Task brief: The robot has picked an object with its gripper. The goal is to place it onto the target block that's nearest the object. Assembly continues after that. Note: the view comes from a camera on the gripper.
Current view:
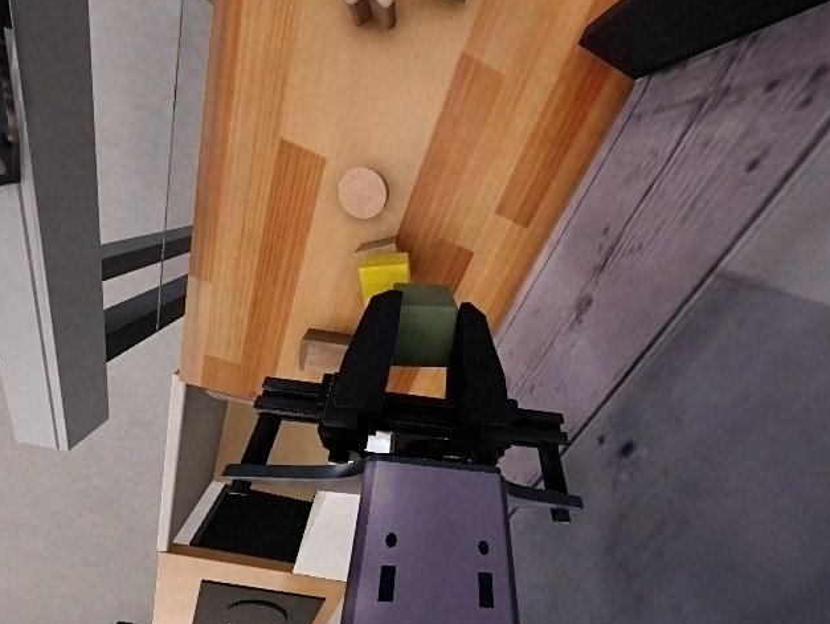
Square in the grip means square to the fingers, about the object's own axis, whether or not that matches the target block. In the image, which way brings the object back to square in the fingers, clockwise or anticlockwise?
clockwise
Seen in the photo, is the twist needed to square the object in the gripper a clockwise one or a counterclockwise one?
It's a clockwise twist.
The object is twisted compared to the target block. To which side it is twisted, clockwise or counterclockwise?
Clockwise
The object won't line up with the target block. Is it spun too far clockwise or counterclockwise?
It's spun 8° too far clockwise.
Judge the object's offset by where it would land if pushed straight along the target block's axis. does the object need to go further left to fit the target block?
yes
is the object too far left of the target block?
no
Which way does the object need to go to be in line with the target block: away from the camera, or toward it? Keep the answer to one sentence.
It needs to go away from the camera.
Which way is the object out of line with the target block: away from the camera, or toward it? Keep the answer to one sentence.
It is out of line toward the camera.
